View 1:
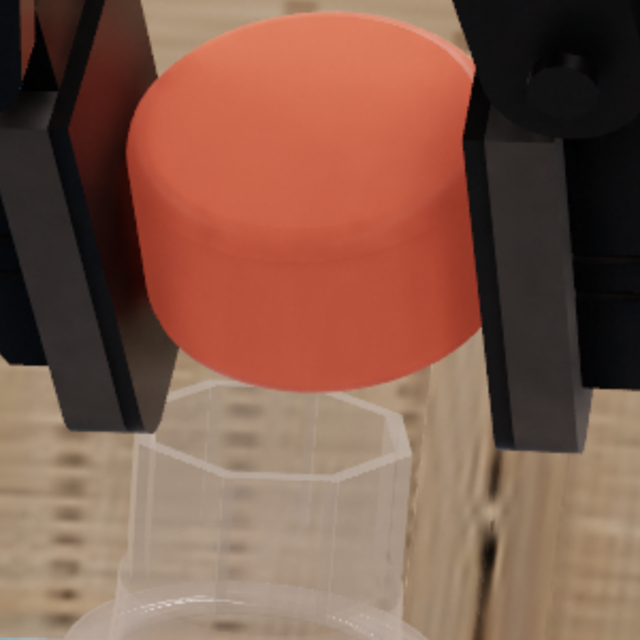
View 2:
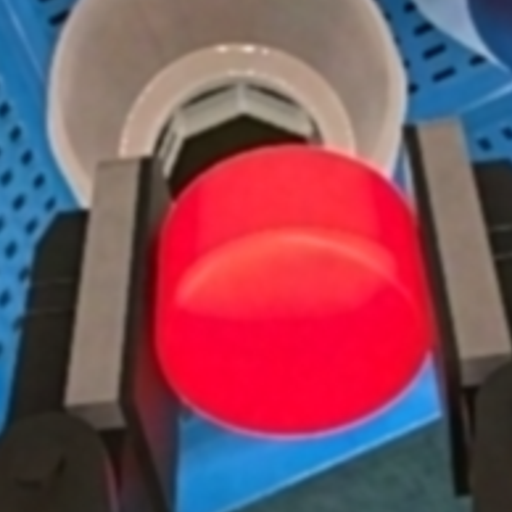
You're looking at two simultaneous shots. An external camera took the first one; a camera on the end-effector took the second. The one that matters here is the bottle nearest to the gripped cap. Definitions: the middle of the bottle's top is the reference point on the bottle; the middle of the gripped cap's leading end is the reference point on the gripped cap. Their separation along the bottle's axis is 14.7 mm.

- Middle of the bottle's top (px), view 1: (273, 428)
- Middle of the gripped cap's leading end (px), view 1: (329, 277)
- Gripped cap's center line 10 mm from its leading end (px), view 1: (319, 183)
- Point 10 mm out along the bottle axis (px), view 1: (281, 314)
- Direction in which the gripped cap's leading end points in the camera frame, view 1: [0.10, 0.73, 0.67]
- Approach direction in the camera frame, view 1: [-0.07, 0.94, 0.33]
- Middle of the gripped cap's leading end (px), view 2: (289, 243)
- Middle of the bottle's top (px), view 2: (245, 196)
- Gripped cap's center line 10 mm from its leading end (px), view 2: (293, 303)
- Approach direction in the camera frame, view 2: [-0.11, -0.14, 0.98]
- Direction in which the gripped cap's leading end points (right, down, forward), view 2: [-0.08, -0.55, 0.83]
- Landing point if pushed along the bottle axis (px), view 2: (280, 212)
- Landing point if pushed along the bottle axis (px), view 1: (315, 446)
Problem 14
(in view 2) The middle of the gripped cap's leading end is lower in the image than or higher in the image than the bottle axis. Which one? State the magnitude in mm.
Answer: 2 mm lower
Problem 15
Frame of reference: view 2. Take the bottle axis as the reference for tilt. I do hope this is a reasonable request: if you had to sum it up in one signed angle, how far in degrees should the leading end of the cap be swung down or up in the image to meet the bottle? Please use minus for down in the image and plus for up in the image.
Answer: -25.1°
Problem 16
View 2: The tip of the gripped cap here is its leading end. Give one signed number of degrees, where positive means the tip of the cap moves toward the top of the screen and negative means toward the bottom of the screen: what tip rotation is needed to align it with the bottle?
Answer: -25.1
